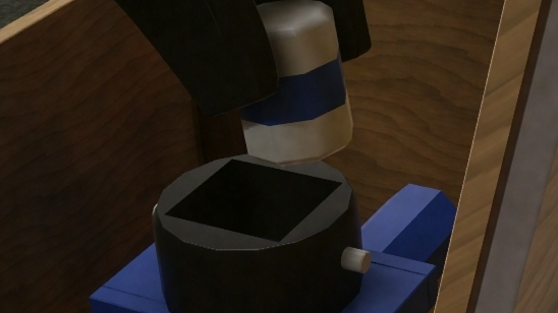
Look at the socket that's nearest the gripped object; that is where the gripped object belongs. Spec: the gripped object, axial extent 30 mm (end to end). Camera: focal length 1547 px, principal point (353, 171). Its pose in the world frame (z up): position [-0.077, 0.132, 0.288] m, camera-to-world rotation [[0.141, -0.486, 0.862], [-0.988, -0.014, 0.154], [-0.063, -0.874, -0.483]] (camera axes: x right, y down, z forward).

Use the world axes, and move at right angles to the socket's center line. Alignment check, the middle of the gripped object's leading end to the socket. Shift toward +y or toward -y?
+y
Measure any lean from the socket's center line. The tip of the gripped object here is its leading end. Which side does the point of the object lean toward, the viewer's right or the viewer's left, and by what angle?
The viewer's right, 5.5°
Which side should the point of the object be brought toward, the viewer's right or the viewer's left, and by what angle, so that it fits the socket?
The viewer's left, 5.5°
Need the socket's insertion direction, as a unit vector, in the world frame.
[0.00, 0.00, -1.00]
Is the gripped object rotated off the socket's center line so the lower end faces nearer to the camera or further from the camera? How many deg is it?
nearer, 6.4 deg
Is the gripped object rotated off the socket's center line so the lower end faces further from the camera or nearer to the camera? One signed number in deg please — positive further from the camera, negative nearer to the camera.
-6.4
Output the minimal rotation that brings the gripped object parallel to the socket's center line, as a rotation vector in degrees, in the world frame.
[7, -5, 0]
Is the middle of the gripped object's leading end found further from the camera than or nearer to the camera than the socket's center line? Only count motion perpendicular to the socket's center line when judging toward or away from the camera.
nearer
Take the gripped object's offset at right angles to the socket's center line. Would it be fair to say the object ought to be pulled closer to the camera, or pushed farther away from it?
pushed
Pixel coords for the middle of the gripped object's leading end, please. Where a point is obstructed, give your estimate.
(302, 147)
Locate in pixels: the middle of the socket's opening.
(254, 198)
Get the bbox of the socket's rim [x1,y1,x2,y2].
[163, 158, 343, 242]
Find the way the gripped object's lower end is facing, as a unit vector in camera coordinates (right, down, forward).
[0.17, 0.91, 0.38]
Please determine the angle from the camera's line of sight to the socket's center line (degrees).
60.5 deg
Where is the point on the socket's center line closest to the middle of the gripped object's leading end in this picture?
(246, 126)
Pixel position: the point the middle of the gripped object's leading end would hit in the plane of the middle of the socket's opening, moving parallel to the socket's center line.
(309, 221)
